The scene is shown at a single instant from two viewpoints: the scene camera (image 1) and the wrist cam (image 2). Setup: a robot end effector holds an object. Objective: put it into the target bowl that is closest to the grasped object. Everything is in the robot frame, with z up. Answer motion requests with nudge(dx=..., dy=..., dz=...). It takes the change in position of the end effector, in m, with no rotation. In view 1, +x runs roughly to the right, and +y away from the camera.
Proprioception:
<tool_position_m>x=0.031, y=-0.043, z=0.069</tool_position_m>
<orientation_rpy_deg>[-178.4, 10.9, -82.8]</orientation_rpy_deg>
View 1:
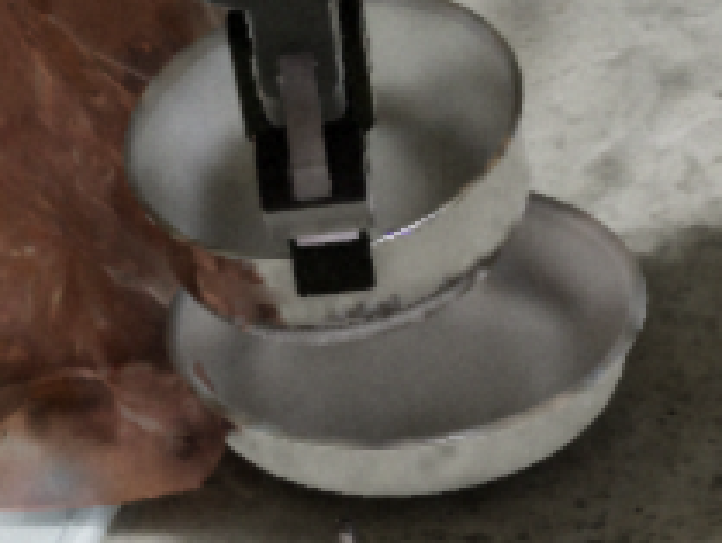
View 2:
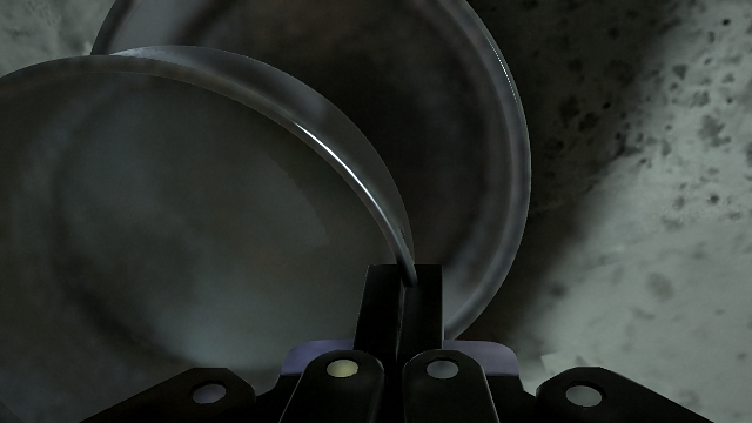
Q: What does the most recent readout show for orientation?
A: [-178.4, 10.9, -82.8]
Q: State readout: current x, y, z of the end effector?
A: x=0.031, y=-0.043, z=0.069
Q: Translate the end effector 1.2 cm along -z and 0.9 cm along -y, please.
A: nudge(dx=0.000, dy=-0.009, dz=-0.012)
